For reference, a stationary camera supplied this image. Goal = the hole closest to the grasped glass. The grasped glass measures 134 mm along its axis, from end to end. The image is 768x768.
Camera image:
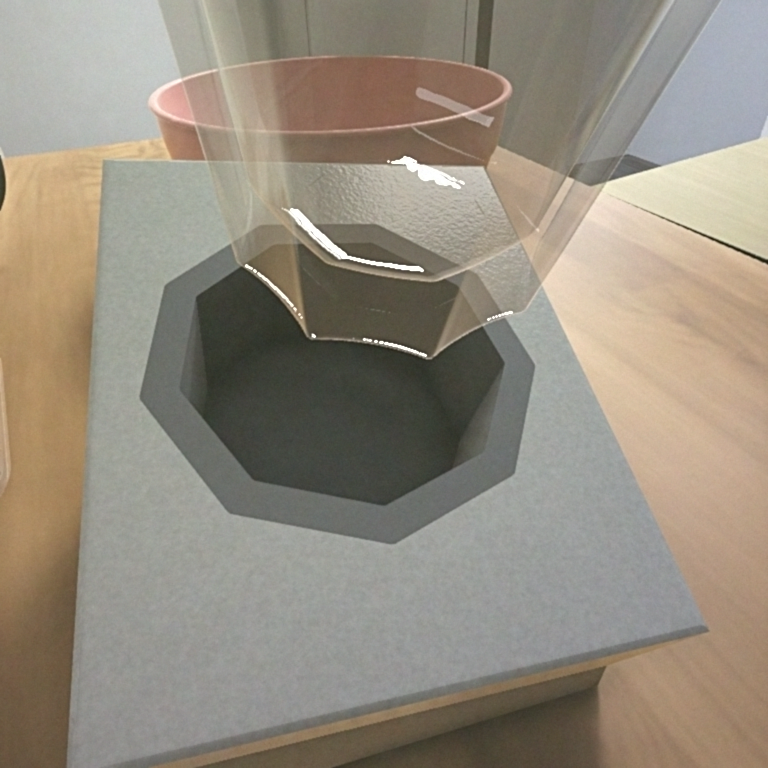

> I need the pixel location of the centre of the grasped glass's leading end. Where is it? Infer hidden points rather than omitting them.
(391, 230)
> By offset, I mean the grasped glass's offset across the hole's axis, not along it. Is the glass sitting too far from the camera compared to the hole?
Yes
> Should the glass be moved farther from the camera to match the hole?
No
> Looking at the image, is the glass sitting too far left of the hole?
No
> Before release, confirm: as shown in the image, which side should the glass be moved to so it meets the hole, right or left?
Left
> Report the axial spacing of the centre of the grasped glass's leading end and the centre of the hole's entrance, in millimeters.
20.2
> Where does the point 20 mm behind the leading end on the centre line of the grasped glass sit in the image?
(401, 159)
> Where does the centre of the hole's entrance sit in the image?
(349, 351)
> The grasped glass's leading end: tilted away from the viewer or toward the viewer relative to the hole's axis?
Away
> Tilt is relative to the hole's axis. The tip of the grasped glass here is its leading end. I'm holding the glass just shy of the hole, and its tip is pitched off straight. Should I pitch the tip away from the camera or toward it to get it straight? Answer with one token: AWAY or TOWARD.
TOWARD
